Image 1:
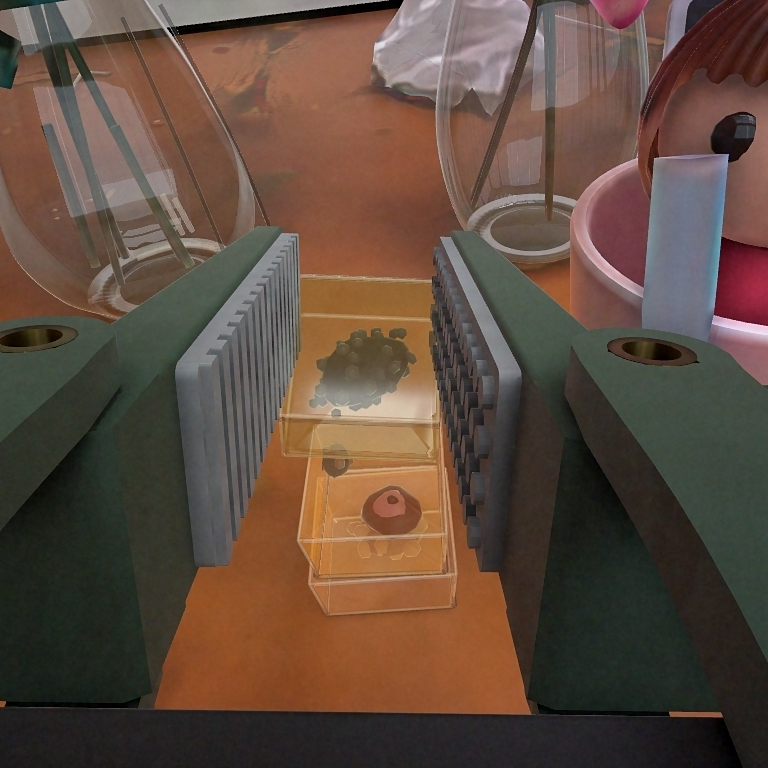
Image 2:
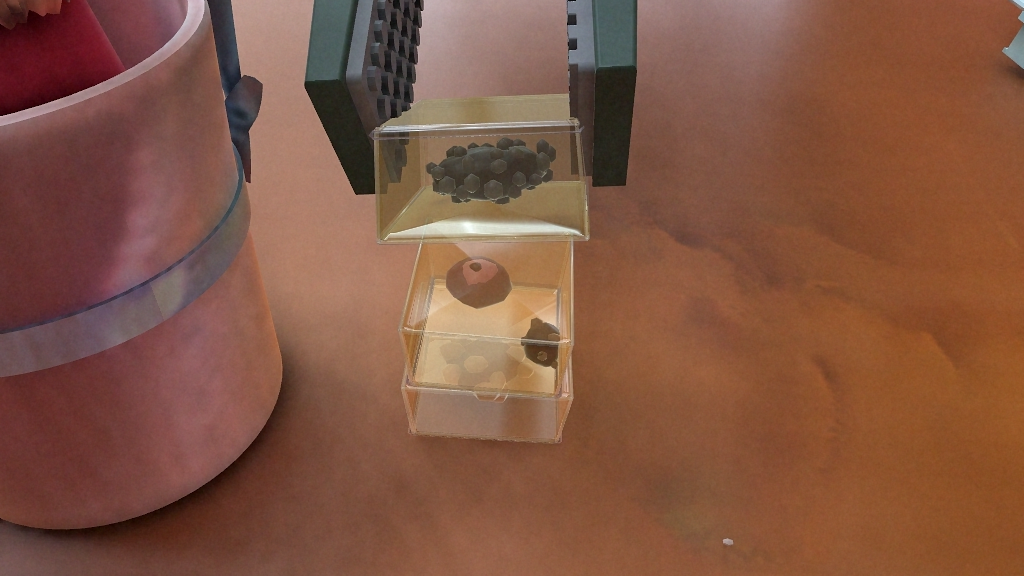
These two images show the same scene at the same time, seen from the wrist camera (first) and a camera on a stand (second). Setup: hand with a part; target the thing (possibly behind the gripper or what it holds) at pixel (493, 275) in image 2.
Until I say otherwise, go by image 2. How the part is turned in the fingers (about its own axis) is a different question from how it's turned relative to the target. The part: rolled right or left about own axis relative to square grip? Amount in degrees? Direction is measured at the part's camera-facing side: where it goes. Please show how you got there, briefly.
Across its leading end, its midline runs from (402, 214) to (589, 209)
Square in the fingers, that would run from (401, 214) to (589, 209)
So it's rolled about 1° left
Answer: left, 1°
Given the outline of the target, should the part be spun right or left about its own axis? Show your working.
Across its leading end, its midline runs from (402, 214) to (589, 209)
Matched to the target, that would run from (401, 214) to (589, 208)
So it's rolled about 2° left
Answer: right
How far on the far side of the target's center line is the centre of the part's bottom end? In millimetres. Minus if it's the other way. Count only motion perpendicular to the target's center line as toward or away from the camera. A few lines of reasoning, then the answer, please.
Image 2: leading end at (494, 211), target at (493, 275)
Image 1: leading end at (364, 384), target at (374, 474)
Let g be the gap along the axis, d the offset away from image 2's camera, and s the offset to the right in image 2
s ≈ -0.4 mm
In image 2 it looks 9.9 mm out along the axis: 0.75 g + 0.66 d = 9.9
In image 1 it looks 17.5 mm out along the axis: 0.65 g - 0.76 d + 0.09 s = 17.5
Solving: g = 19.1 mm, d = -6.7 mm
Answer: -6.7
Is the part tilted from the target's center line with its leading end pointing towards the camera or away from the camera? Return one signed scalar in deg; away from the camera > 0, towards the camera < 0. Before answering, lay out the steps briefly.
If it were straight, the part would be seen about 54° from end-on
It's seen about 74° from end-on
Its top leans 74 - 54 = 20° away from the camera, so its leading end points towards the camera
Answer: -20
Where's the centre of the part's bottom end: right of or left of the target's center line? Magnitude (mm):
left, 0.4 mm
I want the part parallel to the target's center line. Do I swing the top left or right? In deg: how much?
right, 6°
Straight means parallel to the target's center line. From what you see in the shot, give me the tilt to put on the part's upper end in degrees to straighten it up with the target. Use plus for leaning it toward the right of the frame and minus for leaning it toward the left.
6°
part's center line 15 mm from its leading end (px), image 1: (363, 346)
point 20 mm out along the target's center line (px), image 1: (361, 406)
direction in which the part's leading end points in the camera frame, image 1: [-0.02, 0.46, 0.89]
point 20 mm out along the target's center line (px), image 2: (498, 183)
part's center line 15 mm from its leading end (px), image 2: (488, 113)
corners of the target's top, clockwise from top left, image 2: (425, 216), (574, 228), (575, 346), (395, 331)
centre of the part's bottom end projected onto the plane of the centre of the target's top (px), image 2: (489, 301)
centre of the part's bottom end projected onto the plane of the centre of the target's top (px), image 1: (375, 450)
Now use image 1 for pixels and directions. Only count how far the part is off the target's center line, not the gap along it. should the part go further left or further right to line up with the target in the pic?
further left
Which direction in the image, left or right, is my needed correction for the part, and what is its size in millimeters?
Left, 1.2 mm
